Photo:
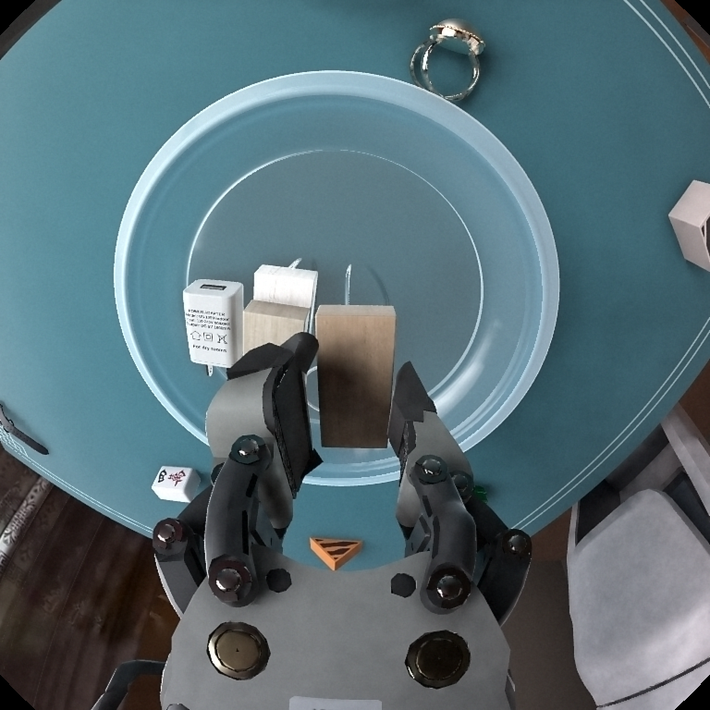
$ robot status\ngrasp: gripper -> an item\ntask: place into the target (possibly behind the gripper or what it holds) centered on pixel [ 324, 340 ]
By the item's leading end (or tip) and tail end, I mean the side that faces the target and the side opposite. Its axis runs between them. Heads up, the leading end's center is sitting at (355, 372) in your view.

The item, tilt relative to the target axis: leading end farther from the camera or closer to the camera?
Farther
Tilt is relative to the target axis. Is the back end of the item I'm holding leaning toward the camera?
Yes.
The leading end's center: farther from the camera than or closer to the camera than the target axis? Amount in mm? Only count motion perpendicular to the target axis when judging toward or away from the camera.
Farther, 4.9 mm
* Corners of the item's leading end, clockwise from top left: (319, 304), (393, 305), (385, 429), (324, 428)
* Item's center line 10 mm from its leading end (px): (355, 384)
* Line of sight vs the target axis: 30.3°
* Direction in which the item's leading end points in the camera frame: [0.02, -0.41, 0.91]
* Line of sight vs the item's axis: 27.4°
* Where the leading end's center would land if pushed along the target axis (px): (356, 353)
